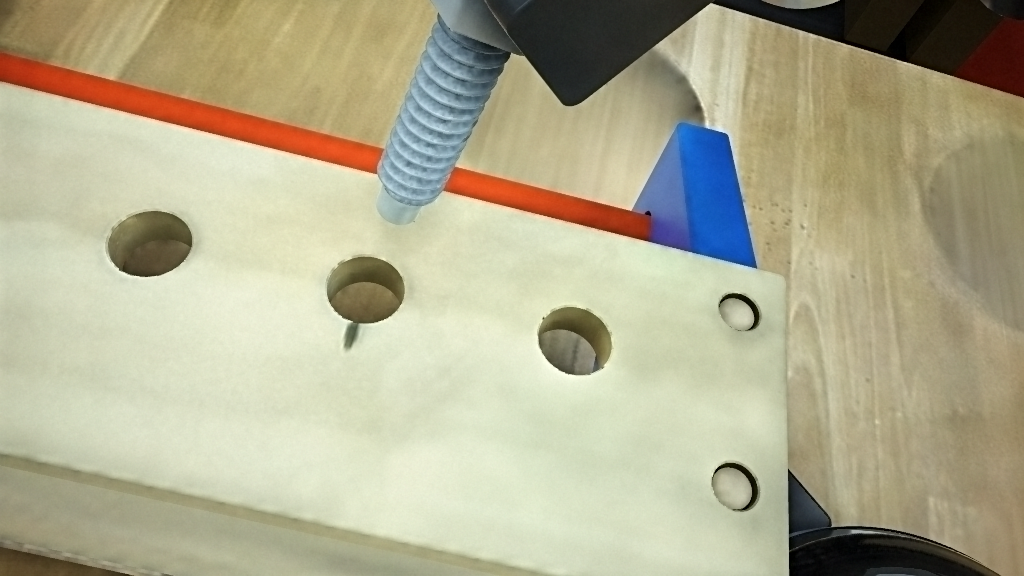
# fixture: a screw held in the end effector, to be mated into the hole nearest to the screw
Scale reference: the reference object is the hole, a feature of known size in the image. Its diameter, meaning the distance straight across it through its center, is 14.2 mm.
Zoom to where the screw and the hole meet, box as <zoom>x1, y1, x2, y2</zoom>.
<zoom>240, 0, 680, 440</zoom>
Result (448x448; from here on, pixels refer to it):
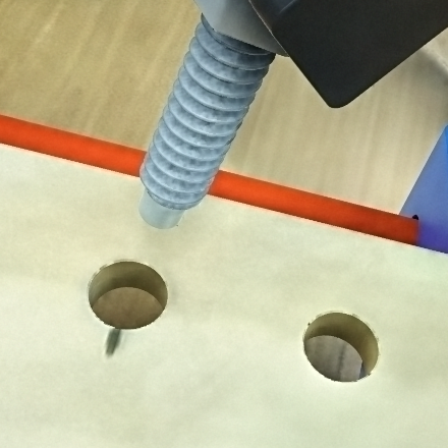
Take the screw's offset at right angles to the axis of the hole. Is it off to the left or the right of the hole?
right
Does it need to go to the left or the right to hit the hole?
left
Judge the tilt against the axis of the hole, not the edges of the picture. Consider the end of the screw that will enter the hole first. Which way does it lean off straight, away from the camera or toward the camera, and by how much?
Toward the camera, 7.7°
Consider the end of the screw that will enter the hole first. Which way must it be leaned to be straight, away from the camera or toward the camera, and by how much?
Away from the camera, 7.7°
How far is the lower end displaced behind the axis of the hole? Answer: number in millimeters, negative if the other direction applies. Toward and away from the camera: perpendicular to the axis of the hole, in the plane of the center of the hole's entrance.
3.5
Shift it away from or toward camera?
Toward
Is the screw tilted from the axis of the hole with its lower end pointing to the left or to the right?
Left
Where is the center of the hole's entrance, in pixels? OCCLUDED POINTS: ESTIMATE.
[128, 293]
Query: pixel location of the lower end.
[158, 213]
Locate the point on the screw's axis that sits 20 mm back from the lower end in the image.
[198, 125]
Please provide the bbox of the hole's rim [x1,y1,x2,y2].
[88, 260, 167, 328]
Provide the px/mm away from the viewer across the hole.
4.7
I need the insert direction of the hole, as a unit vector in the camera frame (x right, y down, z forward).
[-0.17, 0.49, 0.85]
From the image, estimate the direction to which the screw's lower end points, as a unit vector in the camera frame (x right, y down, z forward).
[-0.40, 0.57, 0.72]
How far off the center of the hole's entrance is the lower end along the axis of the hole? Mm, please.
21.0 mm
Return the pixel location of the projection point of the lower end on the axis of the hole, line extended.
[129, 229]
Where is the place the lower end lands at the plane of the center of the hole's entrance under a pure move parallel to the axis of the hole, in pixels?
[153, 278]
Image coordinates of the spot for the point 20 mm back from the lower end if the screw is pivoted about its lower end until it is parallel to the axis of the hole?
[165, 133]
